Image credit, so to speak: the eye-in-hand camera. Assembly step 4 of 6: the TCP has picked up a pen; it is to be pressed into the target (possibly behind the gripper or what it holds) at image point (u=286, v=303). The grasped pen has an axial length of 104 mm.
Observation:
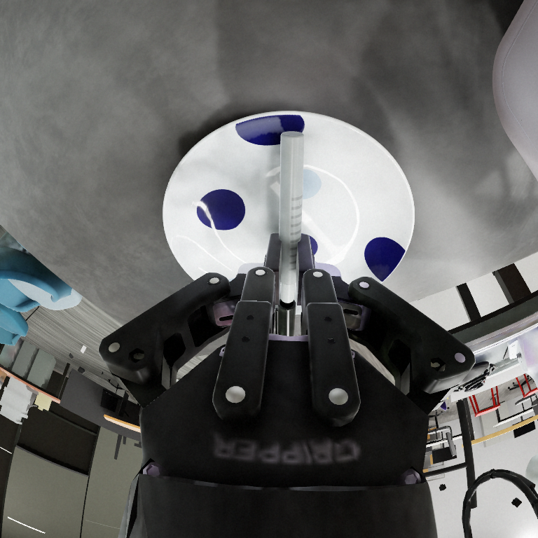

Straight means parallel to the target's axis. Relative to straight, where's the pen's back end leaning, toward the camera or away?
It's leaning toward the camera.
